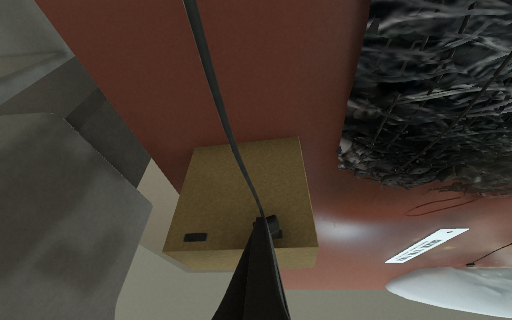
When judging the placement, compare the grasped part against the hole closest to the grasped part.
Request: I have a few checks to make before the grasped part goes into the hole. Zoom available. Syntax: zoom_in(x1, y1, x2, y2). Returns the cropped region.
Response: zoom_in(220, 180, 320, 280)
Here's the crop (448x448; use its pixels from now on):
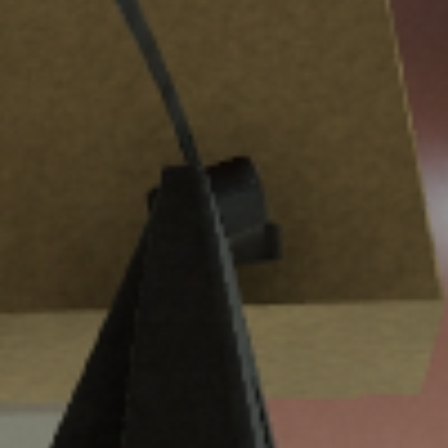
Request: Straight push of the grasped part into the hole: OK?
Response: No. Turn the grasped part 18° clockwise, as seen from its tail end. Then push it straight in.
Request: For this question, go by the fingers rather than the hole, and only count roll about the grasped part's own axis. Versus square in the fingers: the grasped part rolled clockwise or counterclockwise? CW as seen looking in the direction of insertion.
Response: counterclockwise
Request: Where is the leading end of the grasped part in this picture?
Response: (215, 227)
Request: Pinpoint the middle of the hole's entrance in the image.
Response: (221, 242)
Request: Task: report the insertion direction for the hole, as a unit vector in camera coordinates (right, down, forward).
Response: [0.16, 0.64, 0.75]
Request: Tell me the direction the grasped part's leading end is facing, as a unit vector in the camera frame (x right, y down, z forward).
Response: [0.17, 0.64, 0.75]
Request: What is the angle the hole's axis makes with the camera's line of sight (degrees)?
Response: 20°
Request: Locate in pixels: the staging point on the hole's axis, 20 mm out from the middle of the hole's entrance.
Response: (196, 161)
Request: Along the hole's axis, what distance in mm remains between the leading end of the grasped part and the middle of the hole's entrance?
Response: 4.0 mm
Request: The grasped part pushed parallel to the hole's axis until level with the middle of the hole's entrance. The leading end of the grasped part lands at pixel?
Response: (220, 241)
